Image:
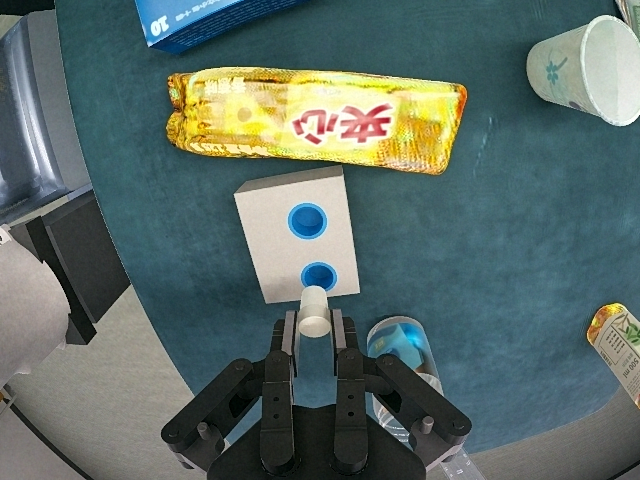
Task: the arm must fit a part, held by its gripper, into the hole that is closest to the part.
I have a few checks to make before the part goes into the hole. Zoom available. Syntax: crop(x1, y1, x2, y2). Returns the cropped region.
crop(270, 220, 390, 340)
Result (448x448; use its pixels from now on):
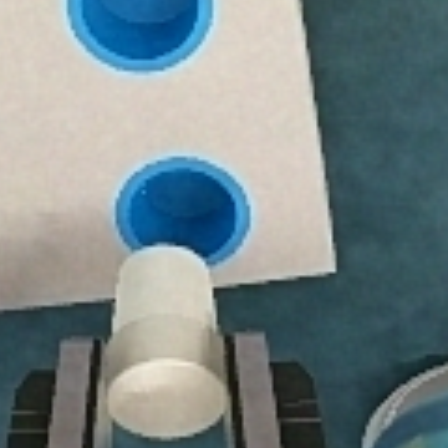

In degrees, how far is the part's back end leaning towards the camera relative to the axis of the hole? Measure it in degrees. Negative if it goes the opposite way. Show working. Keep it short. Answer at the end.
If it were straight, the part would be seen about 35° from end-on
It's seen about 45° from end-on
Its back end leans 45 - 35 = 10° further from the camera, so its leading end points nearer to the camera
Final answer: -10

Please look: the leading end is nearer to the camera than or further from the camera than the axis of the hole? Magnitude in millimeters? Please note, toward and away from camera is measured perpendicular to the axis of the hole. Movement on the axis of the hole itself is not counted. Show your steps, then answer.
Leading end at (164, 275), hole at (182, 216)
Gap along the axis ≈ 31.0 mm
Pushed straight in, it lands at (172, 188)
Its miss has a component of 26.7 px nearer to the camera
Scale that way ≈ 4.14 px/mm
Offset = 26.7 / 4.14 = 6.4 mm
Final answer: Nearer, 6.4 mm

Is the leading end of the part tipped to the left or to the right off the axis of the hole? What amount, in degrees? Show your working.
Leading end at (164, 275)
30 mm back along its center line: (166, 403)
If it were straight, that would be at (153, 380)
The difference has a component of 15.4 px to the right
At about 6.15 px/mm, that's 15.4 / 6.15 = 2.5 mm
Its back end leans asin(2.5 / 30) = 5° that way, so its leading end points to the left
Final answer: Left, 5 degrees
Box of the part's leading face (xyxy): [118, 242, 209, 306]
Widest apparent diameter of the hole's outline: 109 px
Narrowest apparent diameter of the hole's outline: 92 px
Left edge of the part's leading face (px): (118, 273)
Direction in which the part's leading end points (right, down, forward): [-0.03, -0.58, 0.81]
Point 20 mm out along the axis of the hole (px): (177, 271)
